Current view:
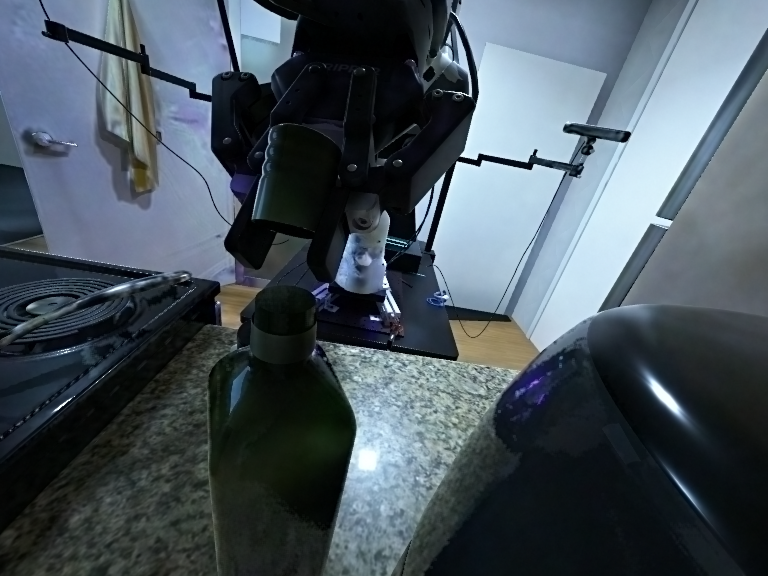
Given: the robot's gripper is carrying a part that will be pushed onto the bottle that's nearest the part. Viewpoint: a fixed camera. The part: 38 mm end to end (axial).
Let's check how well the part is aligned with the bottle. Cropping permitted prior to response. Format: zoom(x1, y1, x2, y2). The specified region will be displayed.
zoom(160, 100, 410, 350)
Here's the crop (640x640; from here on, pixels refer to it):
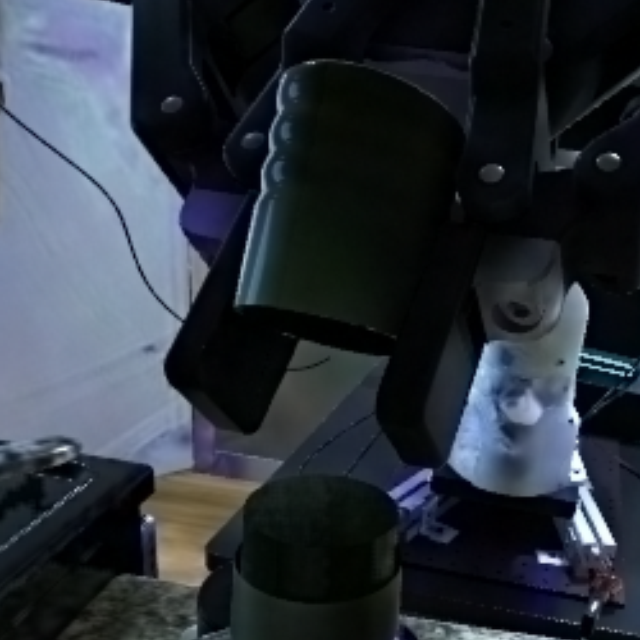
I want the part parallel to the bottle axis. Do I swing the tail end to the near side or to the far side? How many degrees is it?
near side, 26.1°
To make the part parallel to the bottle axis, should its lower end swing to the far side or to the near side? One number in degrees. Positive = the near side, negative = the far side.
-26.1
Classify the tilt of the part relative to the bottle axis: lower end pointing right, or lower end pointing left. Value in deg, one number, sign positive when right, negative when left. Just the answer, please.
-7.5
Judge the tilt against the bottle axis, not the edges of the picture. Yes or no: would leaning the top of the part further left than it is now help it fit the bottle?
yes
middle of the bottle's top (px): [324, 508]
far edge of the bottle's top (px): [326, 474]
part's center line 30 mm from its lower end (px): [367, 158]
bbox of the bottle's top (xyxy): [243, 474, 399, 547]
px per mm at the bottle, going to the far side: 2.7
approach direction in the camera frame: [-0.19, 0.88, 0.42]
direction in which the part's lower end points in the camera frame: [-0.19, 0.98, -0.03]
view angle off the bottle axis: 60.4°
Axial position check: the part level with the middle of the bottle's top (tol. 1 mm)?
no
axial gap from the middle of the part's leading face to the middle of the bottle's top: 33 mm
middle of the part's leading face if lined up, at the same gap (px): [334, 334]
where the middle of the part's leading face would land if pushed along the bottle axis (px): [322, 508]
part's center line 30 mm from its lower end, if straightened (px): [344, 139]
